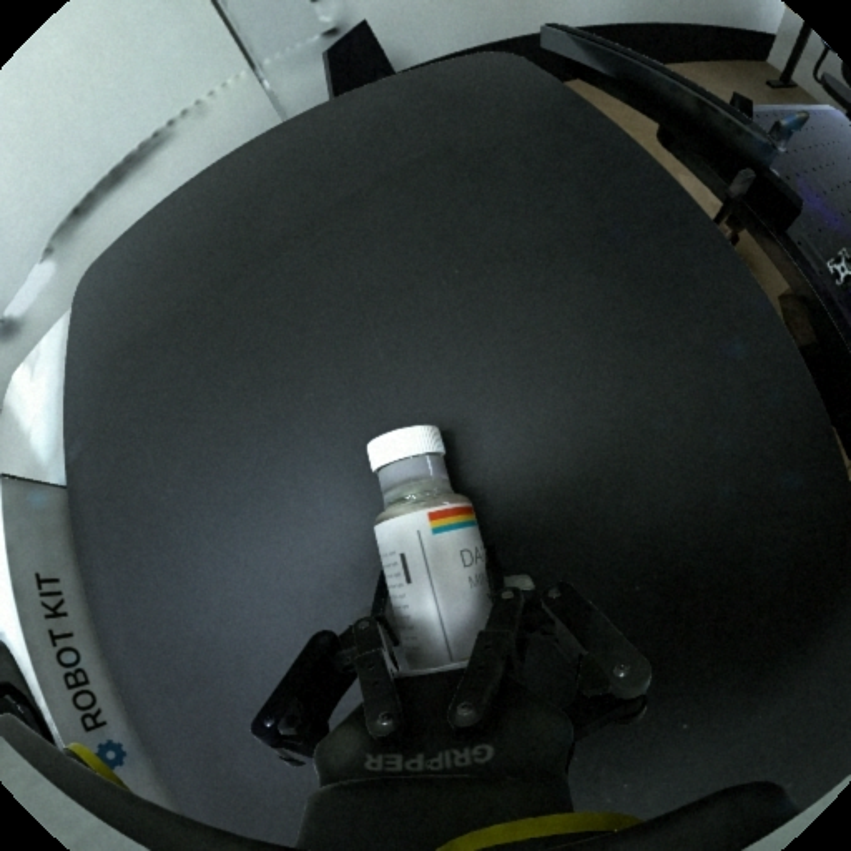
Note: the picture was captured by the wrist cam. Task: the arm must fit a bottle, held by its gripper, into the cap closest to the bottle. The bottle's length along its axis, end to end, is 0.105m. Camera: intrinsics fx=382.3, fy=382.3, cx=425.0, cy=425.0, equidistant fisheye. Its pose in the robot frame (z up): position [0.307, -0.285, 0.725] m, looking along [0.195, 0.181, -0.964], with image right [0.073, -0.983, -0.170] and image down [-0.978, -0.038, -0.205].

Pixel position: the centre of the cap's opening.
[409, 463]

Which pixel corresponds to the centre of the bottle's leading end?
[410, 467]

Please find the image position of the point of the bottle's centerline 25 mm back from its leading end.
[422, 513]

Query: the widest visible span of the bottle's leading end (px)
67 px

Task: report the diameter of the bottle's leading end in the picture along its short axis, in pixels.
18 px

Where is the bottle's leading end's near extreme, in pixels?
[408, 458]

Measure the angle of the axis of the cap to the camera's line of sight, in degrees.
81°

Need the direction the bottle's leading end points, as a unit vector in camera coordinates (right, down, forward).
[-0.24, -0.90, 0.35]

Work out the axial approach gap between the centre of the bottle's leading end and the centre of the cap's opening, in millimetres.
3.0 mm

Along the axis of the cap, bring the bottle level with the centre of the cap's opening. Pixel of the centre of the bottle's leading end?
[409, 461]

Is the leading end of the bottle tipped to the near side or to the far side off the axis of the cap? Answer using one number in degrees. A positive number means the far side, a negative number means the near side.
6

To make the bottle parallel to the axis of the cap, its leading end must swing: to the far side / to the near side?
Near side

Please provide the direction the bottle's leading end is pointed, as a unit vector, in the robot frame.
[0.94, 0.33, -0.11]

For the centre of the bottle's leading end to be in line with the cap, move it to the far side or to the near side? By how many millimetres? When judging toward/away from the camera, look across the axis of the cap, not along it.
Unclear from this view: somewhere between 6.0 mm to the near side and 17.0 mm to the far side. I'd look again from closer, or from another side.

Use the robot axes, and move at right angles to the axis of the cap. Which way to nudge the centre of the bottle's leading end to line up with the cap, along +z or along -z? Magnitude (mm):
Hard to tell from this view: somewhere between 18.0 mm -z and 2.0 mm -z. I'd look again from closer, or from another side.

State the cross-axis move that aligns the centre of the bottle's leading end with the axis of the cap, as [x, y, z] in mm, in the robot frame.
[-0.3, 0.9, -3.9]

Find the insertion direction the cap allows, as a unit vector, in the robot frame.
[0.94, 0.33, 0.00]
